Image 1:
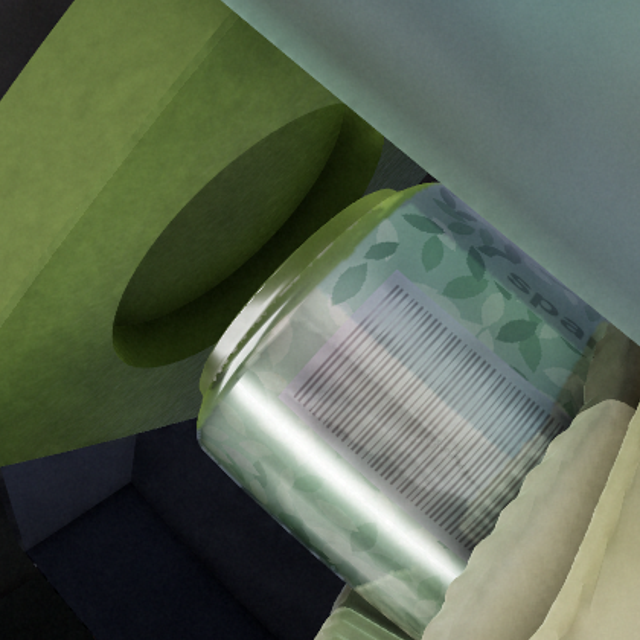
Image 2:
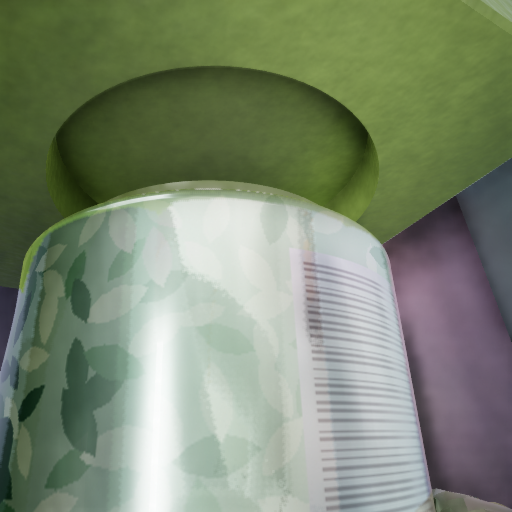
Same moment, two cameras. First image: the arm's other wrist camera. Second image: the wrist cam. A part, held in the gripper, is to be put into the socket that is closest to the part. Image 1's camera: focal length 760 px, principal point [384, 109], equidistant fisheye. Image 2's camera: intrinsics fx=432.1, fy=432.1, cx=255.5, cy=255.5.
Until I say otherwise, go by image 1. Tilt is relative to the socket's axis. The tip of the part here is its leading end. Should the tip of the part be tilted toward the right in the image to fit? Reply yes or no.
yes
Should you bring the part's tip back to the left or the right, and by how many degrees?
The right, 2°
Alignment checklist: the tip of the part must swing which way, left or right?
right
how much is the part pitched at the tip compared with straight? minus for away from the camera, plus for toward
+4°
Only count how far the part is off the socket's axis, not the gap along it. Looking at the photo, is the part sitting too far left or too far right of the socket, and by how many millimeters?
Too far left, 1.0 mm
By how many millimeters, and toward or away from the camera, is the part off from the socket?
0.8 mm away from the camera.
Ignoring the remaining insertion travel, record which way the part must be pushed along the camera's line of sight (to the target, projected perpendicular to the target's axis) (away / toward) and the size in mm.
Toward, 0.8 mm
